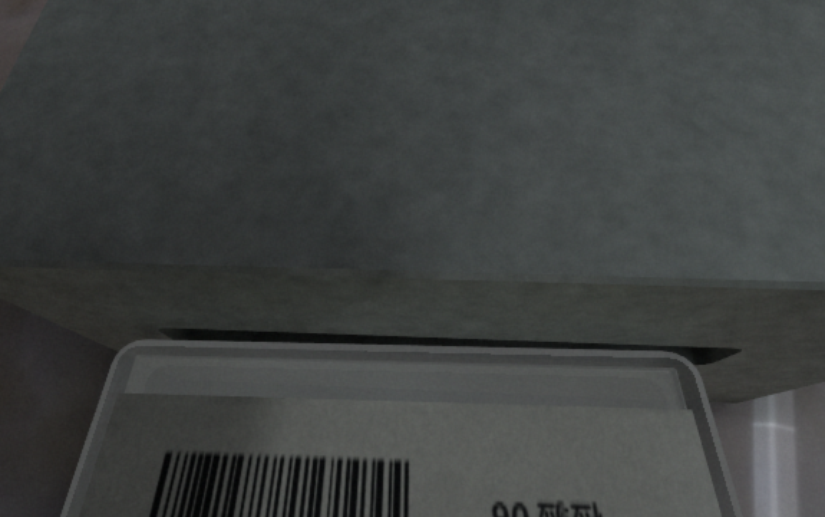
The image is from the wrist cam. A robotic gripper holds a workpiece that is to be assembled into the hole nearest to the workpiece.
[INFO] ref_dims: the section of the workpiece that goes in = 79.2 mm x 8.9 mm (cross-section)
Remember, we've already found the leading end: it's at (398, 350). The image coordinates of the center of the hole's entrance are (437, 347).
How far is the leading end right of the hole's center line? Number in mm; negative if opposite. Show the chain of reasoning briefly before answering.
Leading end at (398, 350), hole at (437, 347)
Gap along the axis ≈ 0.9 mm
Pushed straight in, it lands at (399, 344)
Its miss has a component of 38.5 px left
Scale that way ≈ 6.93 px/mm
Offset = 38.5 / 6.93 = 5.6 mm
Answer: -5.6

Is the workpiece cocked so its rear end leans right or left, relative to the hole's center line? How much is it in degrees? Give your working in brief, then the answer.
Leading end at (398, 350)
10 mm back along its center line: (396, 423)
If it were straight, that would be at (396, 424)
The difference has a component of 0.7 px right
At about 7.47 px/mm, that's 0.7 / 7.47 = 0.1 mm
Its rear end leans asin(0.1 / 10) = 1° that way, so its leading end points left
Answer: Right, 1°

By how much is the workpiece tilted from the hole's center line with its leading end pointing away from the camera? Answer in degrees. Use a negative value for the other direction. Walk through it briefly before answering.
Leading end at (398, 350)
10 mm back along its center line: (396, 423)
If it were straight, that would be at (396, 424)
The difference has a component of 0.8 px toward the camera
At about 0.87 px/mm, that's 0.8 / 0.87 = 0.9 mm
Its rear end leans asin(0.9 / 10) = 5° that way, so its leading end points away from the camera
Answer: 5
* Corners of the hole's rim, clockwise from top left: (152, 327), (748, 348), (706, 365), (182, 345)
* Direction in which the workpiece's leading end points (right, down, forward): [0.04, -0.85, 0.52]
